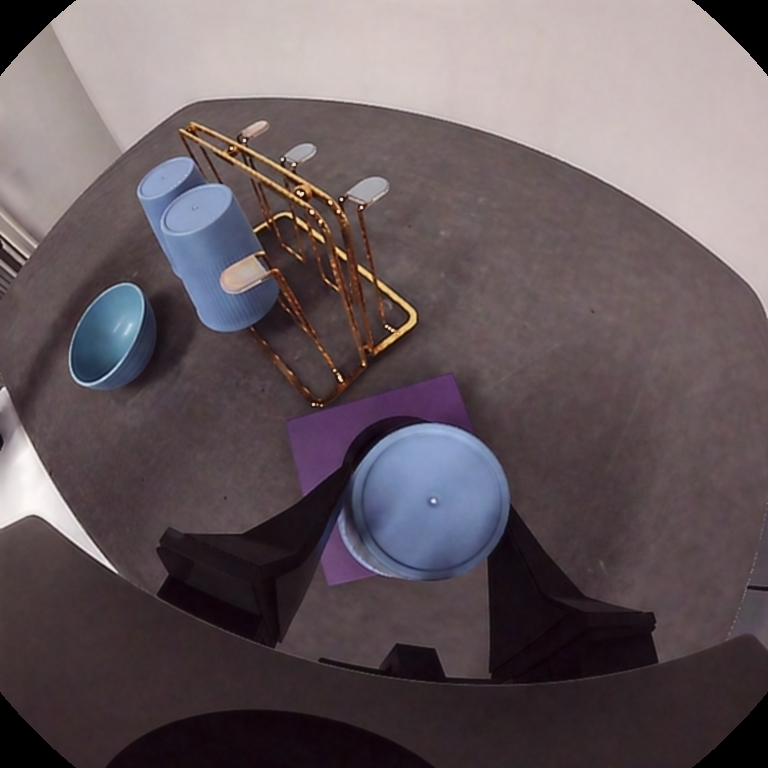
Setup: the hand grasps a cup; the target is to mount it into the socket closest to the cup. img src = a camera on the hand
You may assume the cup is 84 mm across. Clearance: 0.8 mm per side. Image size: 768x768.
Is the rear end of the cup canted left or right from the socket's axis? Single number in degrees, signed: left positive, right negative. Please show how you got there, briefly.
Bottom at (402, 514)
50 mm back along its center line: (412, 510)
If it were straight, that would be at (404, 518)
The difference has a component of 7.9 px right
At about 1.98 px/mm, that's 7.9 / 1.98 = 4.0 mm
Its rear end leans asin(4.0 / 50) = 5° that way, so its bottom points left
=> -5

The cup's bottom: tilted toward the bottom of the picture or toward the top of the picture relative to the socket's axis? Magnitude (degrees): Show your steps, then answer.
Bottom at (402, 514)
50 mm back along its center line: (412, 510)
If it were straight, that would be at (404, 518)
The difference has a component of 7.6 px toward the top of the picture
At about 1.93 px/mm, that's 7.6 / 1.93 = 3.9 mm
Its rear end leans asin(3.9 / 50) = 4° that way, so its bottom points toward the bottom of the picture
=> down, 4°

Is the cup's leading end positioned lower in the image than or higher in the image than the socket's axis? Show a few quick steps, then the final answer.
Bottom at (402, 514), socket at (403, 476)
Gap along the axis ≈ 8.1 mm
Pushed straight in, it lands at (402, 513)
Its miss has a component of 37.8 px toward the bottom of the picture
Scale that way ≈ 1.45 px/mm
Offset = 37.8 / 1.45 = 26.1 mm
=> lower
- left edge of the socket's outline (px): (340, 475)
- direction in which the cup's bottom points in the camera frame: [-0.04, 0.41, 0.91]
